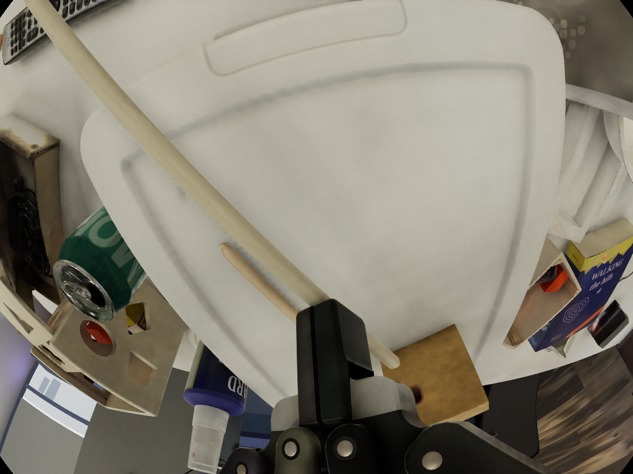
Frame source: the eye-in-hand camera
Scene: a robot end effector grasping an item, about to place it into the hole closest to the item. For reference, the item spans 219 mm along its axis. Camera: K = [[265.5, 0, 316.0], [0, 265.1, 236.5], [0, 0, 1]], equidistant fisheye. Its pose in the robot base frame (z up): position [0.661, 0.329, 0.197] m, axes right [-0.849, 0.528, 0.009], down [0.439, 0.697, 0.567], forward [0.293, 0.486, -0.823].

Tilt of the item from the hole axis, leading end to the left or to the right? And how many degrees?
Right, 4°

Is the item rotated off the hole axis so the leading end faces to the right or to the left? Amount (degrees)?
Right, 4°

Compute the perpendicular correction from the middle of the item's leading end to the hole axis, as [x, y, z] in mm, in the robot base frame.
[0.6, 0.0, 10.4]

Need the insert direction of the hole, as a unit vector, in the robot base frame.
[0.00, 1.00, 0.00]

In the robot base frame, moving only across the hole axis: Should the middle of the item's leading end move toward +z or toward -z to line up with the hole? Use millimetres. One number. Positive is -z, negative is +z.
-10

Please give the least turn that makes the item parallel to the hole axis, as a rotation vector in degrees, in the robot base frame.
[3, 0, -4]

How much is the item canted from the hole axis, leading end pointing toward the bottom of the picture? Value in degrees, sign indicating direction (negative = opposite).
-3

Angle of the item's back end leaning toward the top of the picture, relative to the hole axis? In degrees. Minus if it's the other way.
-3

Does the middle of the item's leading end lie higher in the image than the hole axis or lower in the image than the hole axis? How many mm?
Higher, 10 mm

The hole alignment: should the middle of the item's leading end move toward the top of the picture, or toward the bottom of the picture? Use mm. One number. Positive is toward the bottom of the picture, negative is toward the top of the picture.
+10

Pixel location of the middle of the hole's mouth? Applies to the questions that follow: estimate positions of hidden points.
(412, 396)

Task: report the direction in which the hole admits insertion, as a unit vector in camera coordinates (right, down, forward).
[0.53, 0.70, 0.49]

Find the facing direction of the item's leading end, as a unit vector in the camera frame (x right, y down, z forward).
[0.58, 0.64, 0.50]

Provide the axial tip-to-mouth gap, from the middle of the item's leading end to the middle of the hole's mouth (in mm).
29 mm

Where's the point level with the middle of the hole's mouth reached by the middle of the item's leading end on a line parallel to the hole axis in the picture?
(409, 380)

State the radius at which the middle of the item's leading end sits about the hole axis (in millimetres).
10 mm
